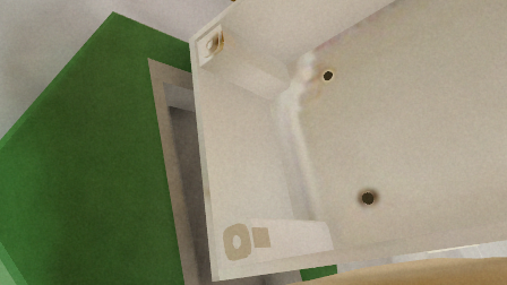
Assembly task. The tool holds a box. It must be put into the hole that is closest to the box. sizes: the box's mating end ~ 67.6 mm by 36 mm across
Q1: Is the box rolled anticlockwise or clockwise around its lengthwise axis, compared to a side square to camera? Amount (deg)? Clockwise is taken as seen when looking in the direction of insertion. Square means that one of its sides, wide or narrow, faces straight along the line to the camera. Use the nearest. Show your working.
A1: Across its leading end, its midline runs from (229, 60) to (264, 275)
Square to the camera, that would run from (196, 51) to (294, 258)
So it's rolled about 26° clockwise
Final answer: 26 deg clockwise
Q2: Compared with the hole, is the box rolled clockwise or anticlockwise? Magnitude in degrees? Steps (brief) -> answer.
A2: Across its leading end, its midline runs from (229, 60) to (264, 275)
Matched to the hole, that would run from (222, 56) to (272, 273)
So it's rolled about 6° clockwise
Final answer: 6 deg clockwise
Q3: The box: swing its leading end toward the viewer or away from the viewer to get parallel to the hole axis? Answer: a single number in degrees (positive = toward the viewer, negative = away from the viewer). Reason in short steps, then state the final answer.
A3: If it were straight, the box would be seen about 55° from end-on
It's seen about 54° from end-on
Its tail end leans 55 - 54 = 1° toward the viewer, so its leading end points away from the viewer
Final answer: 1
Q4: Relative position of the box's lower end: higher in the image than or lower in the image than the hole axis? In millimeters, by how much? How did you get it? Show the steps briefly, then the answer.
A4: Leading end at (243, 150), hole at (230, 190)
Gap along the axis ≈ 10.2 mm
Pushed straight in, it lands at (220, 163)
Its miss has a component of 28.5 px toward the top of the picture
Scale that way ≈ 3.24 px/mm
Offset = 28.5 / 3.24 = 8.8 mm
Final answer: 8.8 mm higher
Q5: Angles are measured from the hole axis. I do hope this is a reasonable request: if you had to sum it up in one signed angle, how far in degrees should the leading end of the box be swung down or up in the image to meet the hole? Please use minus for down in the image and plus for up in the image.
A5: -3°
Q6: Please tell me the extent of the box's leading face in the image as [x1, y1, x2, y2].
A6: [188, 39, 303, 281]
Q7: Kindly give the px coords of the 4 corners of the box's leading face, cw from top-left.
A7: (188, 39), (261, 77), (303, 270), (212, 281)
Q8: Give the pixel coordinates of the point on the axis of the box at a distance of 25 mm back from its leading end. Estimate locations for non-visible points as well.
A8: (317, 116)
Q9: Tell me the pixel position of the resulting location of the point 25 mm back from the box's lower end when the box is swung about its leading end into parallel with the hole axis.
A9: (315, 111)
